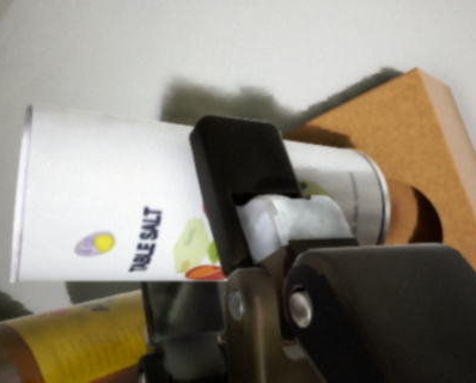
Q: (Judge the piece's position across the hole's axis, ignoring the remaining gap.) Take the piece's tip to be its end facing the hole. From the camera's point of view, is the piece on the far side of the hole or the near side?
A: The near side

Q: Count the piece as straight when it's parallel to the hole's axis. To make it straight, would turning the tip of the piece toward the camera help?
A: No

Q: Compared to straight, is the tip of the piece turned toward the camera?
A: Yes

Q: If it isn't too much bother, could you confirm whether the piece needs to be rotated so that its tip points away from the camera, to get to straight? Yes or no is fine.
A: Yes

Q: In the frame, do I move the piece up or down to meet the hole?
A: down

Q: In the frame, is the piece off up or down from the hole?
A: up

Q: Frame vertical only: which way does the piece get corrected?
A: Toward the bottom

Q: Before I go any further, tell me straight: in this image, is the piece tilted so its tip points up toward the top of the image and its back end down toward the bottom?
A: No

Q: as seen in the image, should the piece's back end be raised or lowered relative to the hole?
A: it should be lowered.
